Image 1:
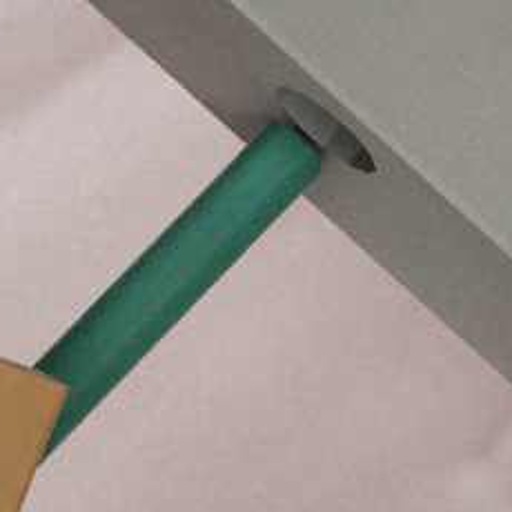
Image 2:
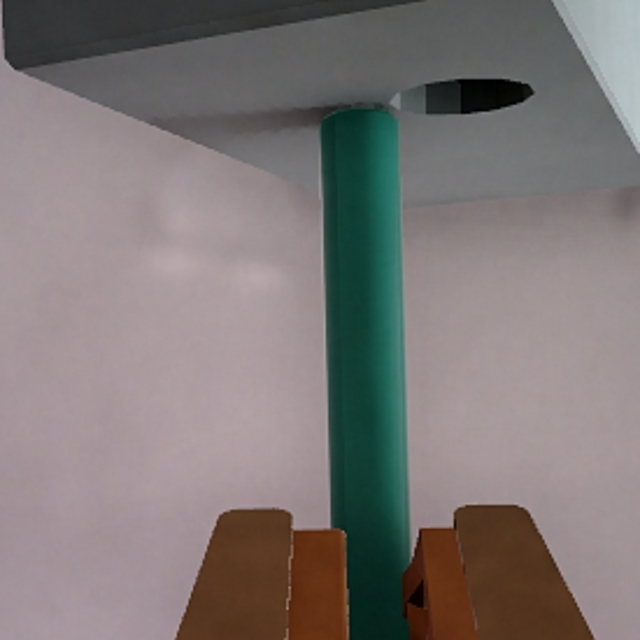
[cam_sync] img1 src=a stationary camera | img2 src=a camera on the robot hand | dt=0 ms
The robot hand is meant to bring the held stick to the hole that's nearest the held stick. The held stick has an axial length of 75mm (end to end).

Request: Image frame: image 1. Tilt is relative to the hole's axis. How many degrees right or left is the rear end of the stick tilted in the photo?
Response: 3.3° left.
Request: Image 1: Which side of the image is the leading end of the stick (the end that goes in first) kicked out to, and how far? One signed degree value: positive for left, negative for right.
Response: -3.3°
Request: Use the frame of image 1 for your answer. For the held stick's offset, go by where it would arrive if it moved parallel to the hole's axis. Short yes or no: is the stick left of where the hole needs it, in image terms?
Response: Yes
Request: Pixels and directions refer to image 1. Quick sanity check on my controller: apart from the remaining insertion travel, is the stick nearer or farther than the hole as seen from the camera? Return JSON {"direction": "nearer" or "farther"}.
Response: {"direction": "farther"}
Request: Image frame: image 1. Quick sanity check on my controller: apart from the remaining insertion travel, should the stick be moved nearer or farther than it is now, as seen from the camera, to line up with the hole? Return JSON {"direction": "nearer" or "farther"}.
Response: {"direction": "nearer"}
